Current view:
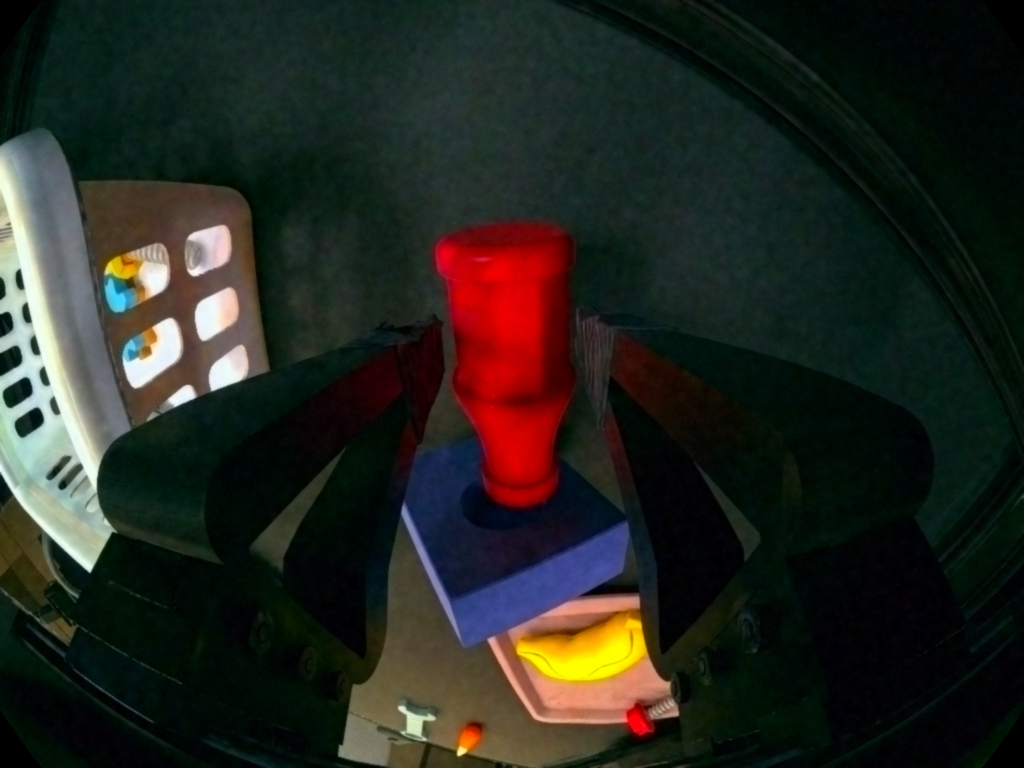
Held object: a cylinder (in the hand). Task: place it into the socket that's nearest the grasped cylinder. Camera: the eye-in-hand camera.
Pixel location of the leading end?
(521, 482)
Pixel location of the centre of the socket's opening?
(502, 499)
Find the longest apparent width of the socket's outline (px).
87
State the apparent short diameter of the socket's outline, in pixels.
56
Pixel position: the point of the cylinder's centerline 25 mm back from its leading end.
(516, 417)
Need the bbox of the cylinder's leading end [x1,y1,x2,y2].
[484, 457, 558, 509]
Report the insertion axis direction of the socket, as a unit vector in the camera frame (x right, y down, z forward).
[0.07, 0.90, 0.43]
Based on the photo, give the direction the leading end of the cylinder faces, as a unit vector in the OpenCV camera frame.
[0.06, 0.86, 0.51]
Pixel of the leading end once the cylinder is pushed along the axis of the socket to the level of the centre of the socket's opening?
(522, 498)
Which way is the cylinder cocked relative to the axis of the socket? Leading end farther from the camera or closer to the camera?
Farther
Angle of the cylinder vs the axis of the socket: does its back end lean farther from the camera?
No
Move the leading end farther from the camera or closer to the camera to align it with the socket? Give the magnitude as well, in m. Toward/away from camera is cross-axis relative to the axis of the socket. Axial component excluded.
0.000 m
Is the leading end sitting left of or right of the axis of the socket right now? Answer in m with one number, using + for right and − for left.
0.006
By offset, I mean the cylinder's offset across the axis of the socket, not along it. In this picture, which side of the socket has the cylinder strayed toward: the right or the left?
It has strayed toward the right.
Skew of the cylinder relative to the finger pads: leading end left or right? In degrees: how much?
1° right
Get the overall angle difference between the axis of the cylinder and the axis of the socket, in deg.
5
